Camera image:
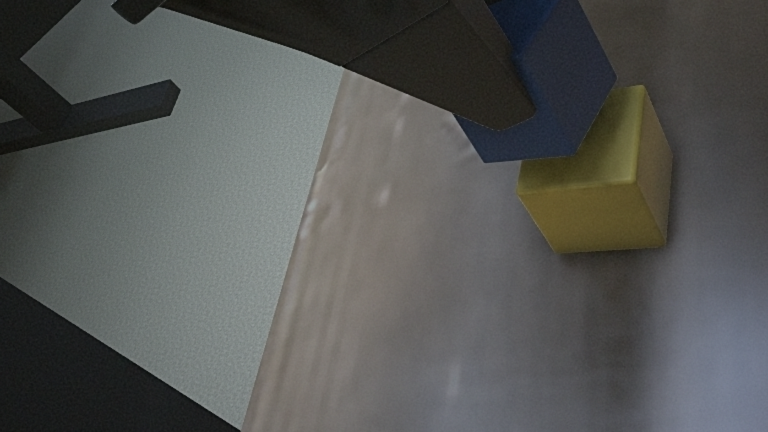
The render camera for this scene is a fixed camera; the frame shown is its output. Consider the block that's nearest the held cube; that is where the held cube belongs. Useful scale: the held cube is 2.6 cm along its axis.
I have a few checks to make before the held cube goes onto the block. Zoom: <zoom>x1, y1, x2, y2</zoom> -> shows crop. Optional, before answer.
<zoom>400, 0, 690, 290</zoom>
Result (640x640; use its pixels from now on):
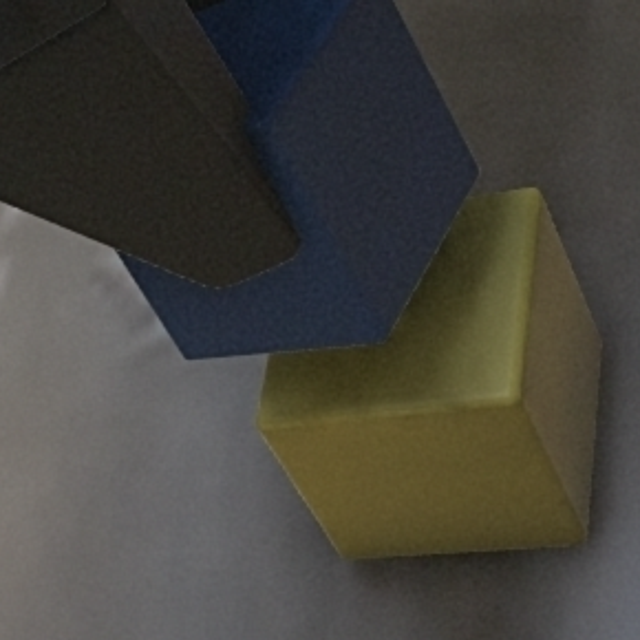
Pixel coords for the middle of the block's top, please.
(395, 304)
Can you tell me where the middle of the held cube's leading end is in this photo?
(332, 269)
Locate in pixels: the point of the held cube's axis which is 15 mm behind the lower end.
(265, 151)
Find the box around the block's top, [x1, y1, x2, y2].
[249, 180, 541, 426]
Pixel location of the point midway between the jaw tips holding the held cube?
(291, 175)
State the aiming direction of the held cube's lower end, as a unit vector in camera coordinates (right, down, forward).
[0.52, 0.70, 0.48]
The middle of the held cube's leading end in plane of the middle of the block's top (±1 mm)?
no
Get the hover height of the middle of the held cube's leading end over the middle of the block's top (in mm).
7.7 mm
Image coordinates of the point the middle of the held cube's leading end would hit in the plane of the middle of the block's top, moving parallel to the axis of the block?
(358, 316)
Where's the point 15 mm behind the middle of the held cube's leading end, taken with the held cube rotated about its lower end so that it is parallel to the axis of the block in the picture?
(278, 171)
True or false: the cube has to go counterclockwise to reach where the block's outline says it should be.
True.
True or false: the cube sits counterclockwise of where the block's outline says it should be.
False.
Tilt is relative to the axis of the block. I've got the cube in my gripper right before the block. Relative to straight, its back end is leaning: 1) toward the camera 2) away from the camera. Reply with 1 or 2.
2
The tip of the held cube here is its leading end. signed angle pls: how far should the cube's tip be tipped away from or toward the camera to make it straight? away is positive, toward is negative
+15.3°
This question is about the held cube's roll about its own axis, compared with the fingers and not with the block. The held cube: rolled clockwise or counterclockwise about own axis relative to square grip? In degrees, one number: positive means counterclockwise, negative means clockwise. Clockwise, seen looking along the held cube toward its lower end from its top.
-12.8
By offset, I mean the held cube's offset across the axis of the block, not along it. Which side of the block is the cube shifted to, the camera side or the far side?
The far side, 0.9 mm.
